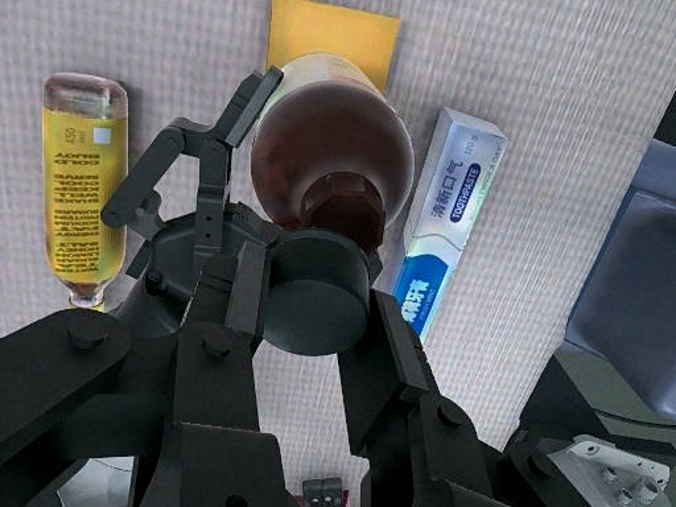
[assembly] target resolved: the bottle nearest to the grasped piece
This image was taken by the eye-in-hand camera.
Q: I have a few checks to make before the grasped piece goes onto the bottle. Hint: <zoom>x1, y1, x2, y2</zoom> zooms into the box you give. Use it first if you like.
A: <zoom>200, 150, 420, 370</zoom>
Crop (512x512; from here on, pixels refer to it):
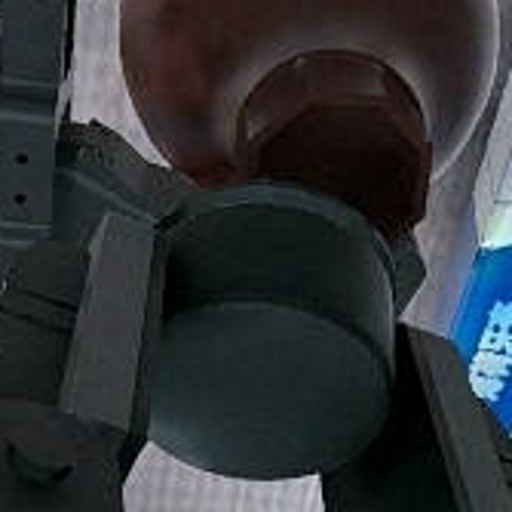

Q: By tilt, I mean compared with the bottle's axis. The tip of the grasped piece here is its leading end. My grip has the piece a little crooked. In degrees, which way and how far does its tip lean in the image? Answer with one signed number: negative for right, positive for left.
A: -8°

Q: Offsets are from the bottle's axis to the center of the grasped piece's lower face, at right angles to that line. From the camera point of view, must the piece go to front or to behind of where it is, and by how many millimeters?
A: To front, 6.7 mm

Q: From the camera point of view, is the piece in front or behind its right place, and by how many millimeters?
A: Behind, 6.7 mm

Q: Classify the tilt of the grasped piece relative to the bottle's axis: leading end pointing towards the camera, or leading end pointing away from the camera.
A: Towards
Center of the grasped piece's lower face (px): (267, 282)
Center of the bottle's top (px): (338, 180)
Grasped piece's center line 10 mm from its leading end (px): (260, 346)
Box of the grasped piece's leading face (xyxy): [138, 180, 396, 370]
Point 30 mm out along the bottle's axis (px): (366, 312)
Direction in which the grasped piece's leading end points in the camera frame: [0.04, -0.65, 0.75]
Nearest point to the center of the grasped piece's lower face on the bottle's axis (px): (347, 219)
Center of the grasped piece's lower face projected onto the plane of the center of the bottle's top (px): (264, 240)
